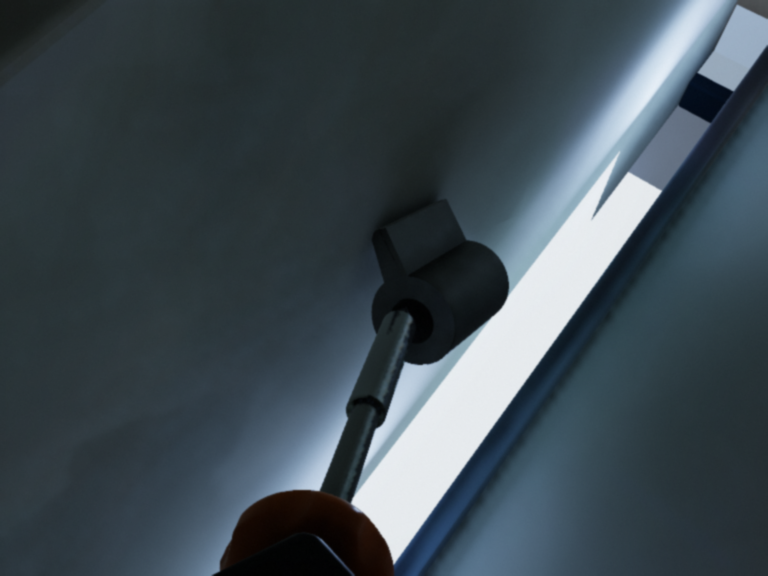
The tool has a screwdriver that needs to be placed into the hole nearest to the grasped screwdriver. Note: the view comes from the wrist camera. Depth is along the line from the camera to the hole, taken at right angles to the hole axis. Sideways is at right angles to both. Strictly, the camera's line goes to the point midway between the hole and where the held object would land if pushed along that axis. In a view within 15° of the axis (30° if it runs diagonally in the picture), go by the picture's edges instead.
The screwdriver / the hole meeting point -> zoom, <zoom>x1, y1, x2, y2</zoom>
<zoom>330, 240, 480, 390</zoom>
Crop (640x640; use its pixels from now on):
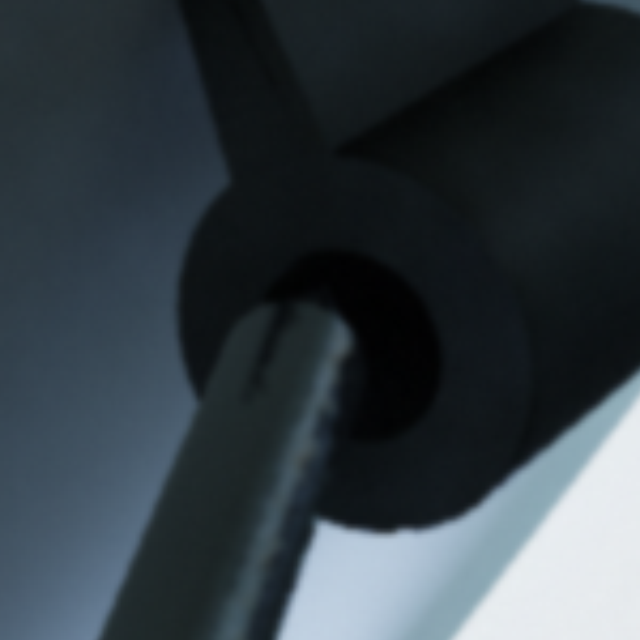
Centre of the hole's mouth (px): (349, 346)
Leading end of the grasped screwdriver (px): (322, 293)
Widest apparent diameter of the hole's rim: 205 px
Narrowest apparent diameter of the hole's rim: 168 px
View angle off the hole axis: 34°
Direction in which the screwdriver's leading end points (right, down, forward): [0.17, -0.39, 0.90]
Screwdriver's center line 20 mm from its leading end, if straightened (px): (172, 393)
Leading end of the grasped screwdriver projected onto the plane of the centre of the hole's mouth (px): (346, 278)
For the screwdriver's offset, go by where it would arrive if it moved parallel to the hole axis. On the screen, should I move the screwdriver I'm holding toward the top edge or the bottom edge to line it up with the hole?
bottom
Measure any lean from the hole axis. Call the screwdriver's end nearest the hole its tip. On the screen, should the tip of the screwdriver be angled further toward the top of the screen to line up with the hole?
No
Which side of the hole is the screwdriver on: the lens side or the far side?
the lens side
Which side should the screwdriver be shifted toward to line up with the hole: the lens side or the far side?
the far side
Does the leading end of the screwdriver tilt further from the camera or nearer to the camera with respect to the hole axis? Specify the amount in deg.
13° further
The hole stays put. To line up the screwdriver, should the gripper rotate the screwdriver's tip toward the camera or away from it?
Rotate the tip 13° toward the camera.
